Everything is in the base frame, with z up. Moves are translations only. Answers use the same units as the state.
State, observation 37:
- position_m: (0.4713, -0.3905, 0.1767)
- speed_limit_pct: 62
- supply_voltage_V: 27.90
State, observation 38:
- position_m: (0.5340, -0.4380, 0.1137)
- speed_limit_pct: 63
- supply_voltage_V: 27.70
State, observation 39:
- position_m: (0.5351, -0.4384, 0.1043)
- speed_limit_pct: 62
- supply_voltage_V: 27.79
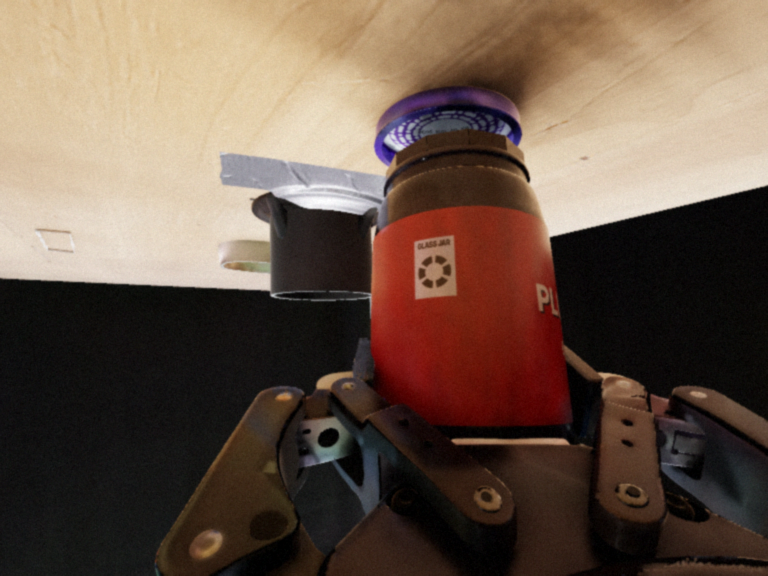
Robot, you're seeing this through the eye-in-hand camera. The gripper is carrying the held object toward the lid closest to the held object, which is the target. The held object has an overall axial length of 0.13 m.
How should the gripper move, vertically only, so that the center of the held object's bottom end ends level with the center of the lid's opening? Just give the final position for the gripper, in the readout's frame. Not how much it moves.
(0.5351, -0.4384, 0.0899)

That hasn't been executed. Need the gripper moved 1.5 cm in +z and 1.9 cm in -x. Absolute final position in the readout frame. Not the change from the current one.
(0.5161, -0.4384, 0.1193)

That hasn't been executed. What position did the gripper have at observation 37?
(0.4713, -0.3905, 0.1767)
